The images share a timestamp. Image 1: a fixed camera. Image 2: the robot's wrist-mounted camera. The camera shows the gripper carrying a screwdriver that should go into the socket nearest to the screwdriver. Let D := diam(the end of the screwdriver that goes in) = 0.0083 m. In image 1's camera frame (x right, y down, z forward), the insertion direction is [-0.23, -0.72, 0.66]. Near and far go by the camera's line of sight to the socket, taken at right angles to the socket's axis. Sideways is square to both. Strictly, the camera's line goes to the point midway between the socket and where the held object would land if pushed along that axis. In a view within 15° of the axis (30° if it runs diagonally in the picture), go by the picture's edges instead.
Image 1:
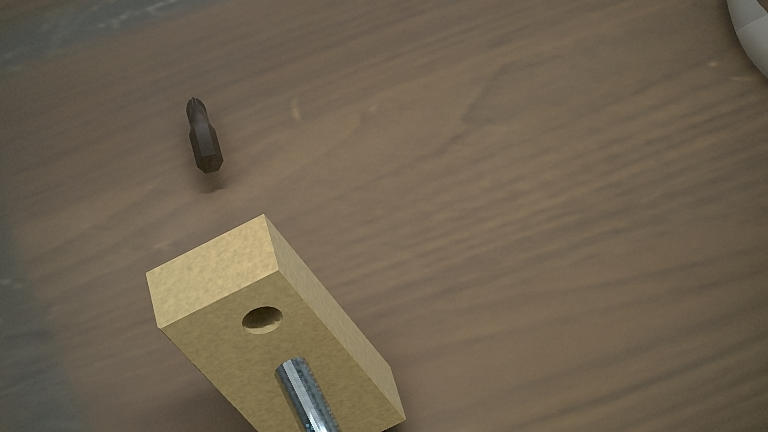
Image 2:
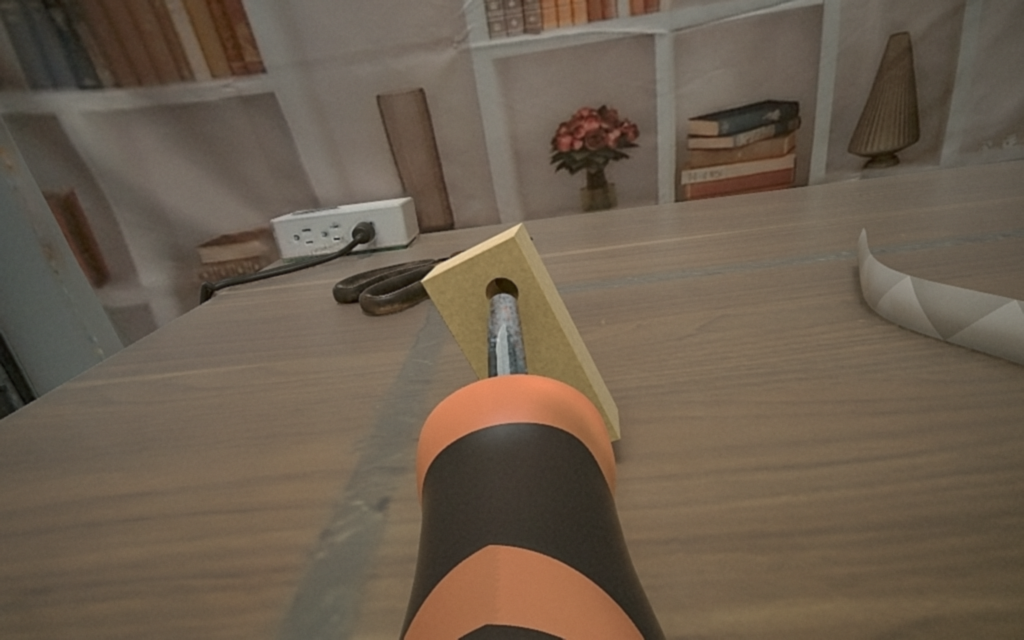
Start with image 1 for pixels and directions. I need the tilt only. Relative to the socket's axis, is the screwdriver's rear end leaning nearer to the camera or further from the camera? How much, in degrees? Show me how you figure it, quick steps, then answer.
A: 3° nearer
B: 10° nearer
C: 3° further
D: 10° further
If it were straight, the screwdriver would be seen about 52° from end-on
It's seen about 62° from end-on
Its rear end leans 62 - 52 = 10° further from the camera, so its leading end points nearer to the camera
Answer: D
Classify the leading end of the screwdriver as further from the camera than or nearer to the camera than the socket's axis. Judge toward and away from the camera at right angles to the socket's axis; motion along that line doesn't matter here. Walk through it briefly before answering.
Image 1: leading end at (290, 367), socket at (262, 320)
Image 2: leading end at (502, 307), socket at (502, 293)
Let g be the gap along the axis, d the offset away from image 1's camera, and s the offset to the right in image 1
s ≈ 3.5 mm
In image 1 it looks 12.2 mm out along the axis: 0.77 g + 0.64 d = 12.2
In image 2 it looks 1.8 mm across the axis (right is positive): 0.59 d + 0.81 s = 1.8
Solving: g = 17.3 mm, d = -1.8 mm
Answer: nearer
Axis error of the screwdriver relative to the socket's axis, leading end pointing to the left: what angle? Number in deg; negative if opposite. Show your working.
Leading end at (290, 367)
10 mm back along its center line: (307, 402)
If it were straight, that would be at (299, 401)
The difference has a component of 7.5 px to the right
At about 4.41 px/mm, that's 7.5 / 4.41 = 1.7 mm
Its rear end leans asin(1.7 / 10) = 10° that way, so its leading end points to the left
Answer: 10
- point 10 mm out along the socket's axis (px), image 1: (270, 352)
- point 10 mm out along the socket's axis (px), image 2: (496, 305)
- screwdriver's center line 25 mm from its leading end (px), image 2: (507, 363)
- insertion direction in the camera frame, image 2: [0.15, -0.38, 0.91]
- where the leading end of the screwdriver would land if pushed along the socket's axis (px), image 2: (512, 286)
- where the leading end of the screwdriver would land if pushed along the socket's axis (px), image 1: (275, 312)
